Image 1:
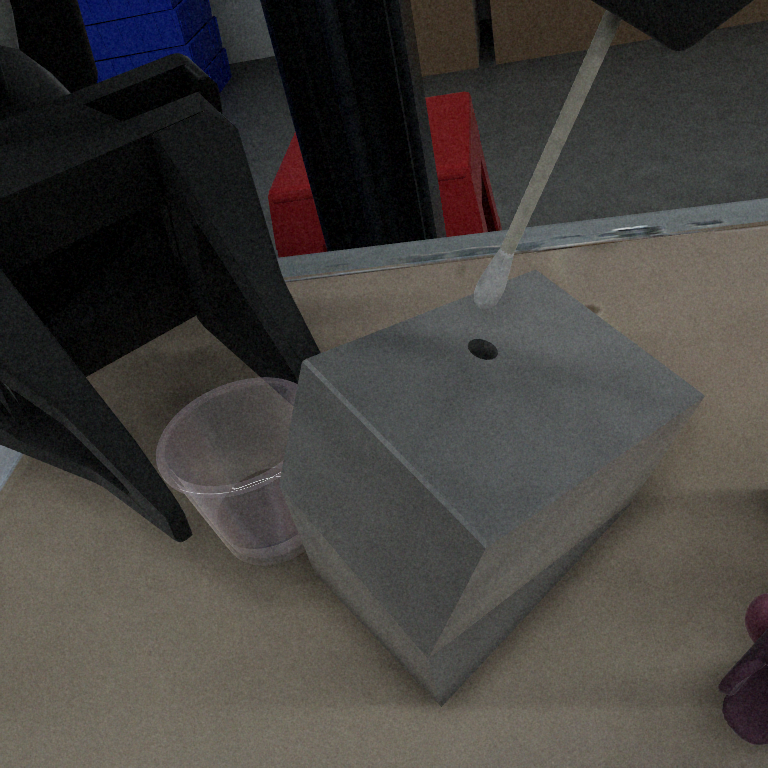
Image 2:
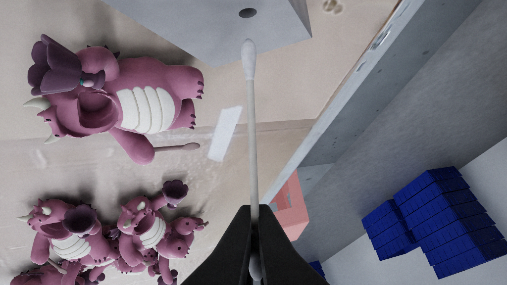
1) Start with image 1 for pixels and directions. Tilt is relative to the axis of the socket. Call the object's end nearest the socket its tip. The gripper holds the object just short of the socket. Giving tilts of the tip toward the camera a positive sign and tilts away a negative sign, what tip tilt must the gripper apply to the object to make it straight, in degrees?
+5°
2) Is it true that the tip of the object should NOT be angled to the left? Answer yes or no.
yes
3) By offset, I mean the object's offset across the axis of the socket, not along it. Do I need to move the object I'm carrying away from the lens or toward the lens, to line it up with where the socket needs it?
I need to move it away from the lens.
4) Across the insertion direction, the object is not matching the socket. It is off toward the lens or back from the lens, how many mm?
Toward the lens, 4 mm.
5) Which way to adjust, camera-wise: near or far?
Far.
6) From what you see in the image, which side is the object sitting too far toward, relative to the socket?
The left
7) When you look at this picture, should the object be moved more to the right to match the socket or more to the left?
right
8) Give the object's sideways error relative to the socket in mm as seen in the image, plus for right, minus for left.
-3 mm
